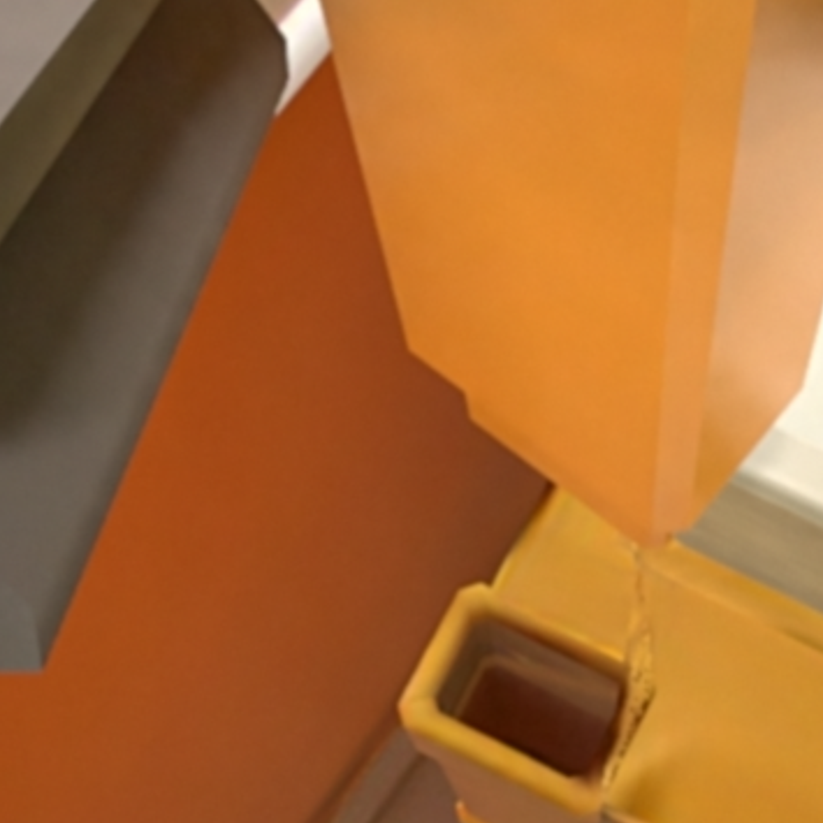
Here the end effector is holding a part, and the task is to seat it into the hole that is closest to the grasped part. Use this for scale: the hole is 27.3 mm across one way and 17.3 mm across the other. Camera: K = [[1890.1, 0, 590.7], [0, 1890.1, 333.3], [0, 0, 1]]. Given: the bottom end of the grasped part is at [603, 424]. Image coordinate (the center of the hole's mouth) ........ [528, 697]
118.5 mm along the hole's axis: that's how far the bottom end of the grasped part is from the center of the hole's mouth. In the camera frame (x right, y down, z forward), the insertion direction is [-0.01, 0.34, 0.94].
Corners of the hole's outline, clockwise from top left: [477, 612], [627, 687], [579, 785], [427, 707]
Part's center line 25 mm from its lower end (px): [602, 330]
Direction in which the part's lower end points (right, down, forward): [0.01, 0.39, 0.92]
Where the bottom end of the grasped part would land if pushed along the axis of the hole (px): [590, 638]
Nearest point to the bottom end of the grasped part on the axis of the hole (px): [504, 514]
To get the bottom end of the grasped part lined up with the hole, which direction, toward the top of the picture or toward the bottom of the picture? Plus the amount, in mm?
Down, 9.5 mm
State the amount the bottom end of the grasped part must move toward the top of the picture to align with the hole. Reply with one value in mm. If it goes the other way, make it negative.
-9.5
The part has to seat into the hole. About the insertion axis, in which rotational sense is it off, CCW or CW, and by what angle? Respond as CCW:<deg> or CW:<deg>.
CW:12
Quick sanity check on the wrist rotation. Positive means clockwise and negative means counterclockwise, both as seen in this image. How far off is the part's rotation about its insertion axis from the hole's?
12°
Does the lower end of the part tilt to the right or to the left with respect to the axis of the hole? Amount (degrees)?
Right, 1°
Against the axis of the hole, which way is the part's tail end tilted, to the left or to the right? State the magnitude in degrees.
Left, 1°
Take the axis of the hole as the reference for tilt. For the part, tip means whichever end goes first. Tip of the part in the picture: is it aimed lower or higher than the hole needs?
lower
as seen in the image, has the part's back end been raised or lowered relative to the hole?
it's been raised.
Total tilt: 3°
